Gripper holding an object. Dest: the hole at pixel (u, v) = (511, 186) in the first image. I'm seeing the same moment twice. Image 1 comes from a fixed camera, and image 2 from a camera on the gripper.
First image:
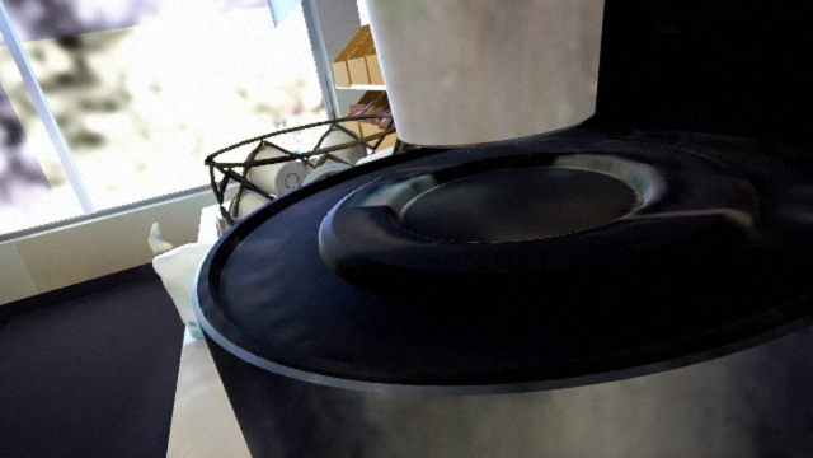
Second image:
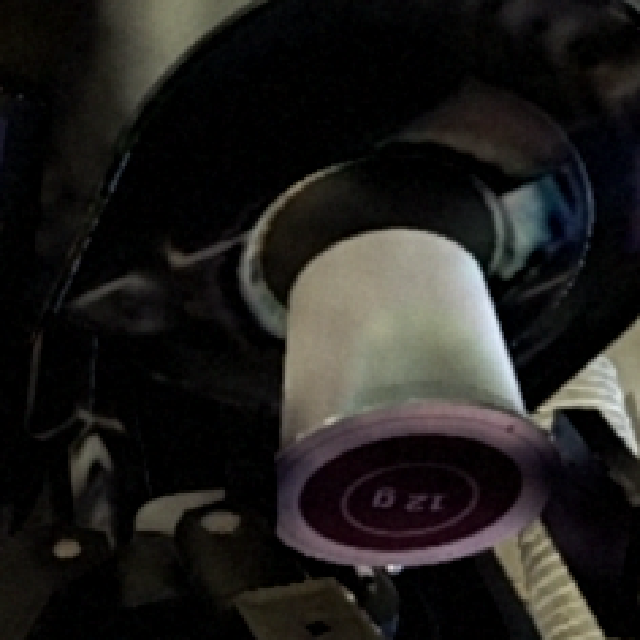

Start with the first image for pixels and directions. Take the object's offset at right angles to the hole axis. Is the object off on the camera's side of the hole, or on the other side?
the camera's side
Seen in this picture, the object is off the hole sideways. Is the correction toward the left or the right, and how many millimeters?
Toward the right, 3 mm
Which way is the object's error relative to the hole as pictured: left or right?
Left
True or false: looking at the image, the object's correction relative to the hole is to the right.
True
